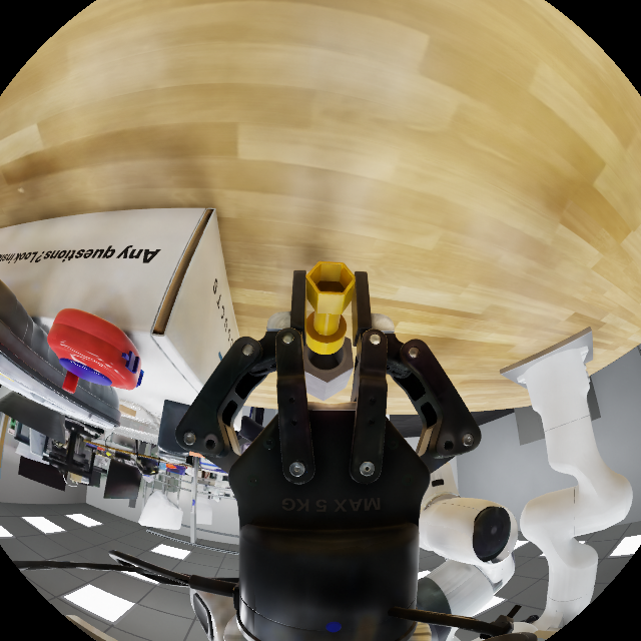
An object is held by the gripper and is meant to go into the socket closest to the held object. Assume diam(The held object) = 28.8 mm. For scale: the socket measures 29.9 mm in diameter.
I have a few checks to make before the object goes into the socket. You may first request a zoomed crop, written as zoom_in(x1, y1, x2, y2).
zoom_in(260, 260, 390, 390)
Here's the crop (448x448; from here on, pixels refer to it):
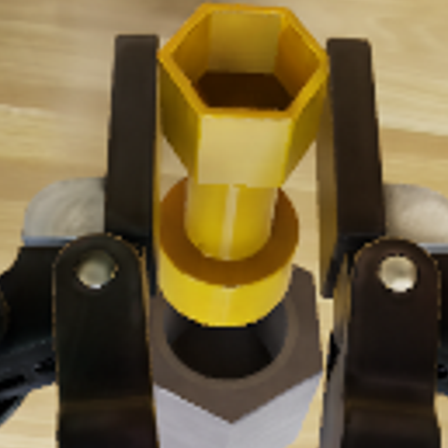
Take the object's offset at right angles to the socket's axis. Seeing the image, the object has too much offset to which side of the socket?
The left
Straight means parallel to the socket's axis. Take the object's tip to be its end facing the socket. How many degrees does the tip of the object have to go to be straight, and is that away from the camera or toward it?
2°, away from the camera
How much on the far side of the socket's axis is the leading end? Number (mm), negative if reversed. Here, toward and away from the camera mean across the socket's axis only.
-0.5
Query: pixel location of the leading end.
(223, 267)
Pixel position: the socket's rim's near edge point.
(218, 379)
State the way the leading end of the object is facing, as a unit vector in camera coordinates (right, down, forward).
[-0.04, 0.56, 0.83]
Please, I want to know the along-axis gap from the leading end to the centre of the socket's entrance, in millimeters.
27.7 mm
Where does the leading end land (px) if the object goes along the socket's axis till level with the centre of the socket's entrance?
(216, 322)
